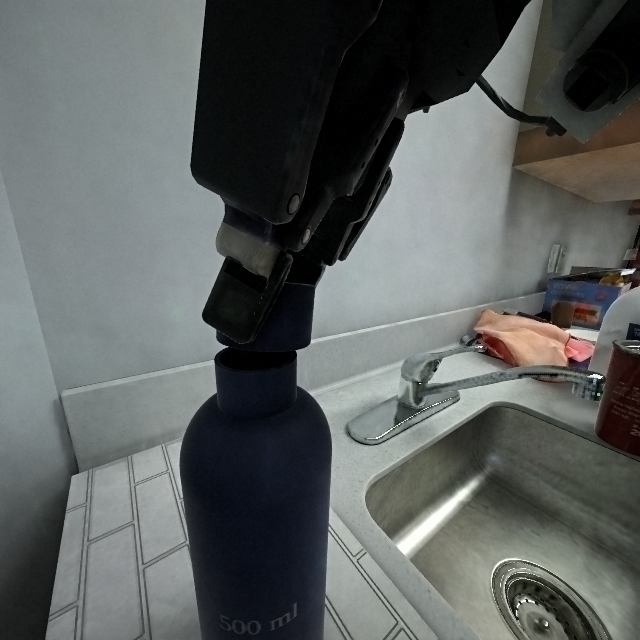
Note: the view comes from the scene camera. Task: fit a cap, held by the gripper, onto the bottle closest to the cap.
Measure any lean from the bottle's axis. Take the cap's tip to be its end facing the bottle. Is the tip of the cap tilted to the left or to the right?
The tip is tilted to the left.
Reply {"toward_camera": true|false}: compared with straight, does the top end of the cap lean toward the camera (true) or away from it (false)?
{"toward_camera": false}
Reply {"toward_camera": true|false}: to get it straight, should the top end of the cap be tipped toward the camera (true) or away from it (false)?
{"toward_camera": true}
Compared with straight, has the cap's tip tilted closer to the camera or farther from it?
Closer to the camera.
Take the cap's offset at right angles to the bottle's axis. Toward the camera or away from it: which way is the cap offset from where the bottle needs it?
Away
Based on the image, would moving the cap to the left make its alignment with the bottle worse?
No
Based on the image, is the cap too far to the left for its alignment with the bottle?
No
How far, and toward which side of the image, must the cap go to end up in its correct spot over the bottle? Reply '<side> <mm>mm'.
left 3.9mm
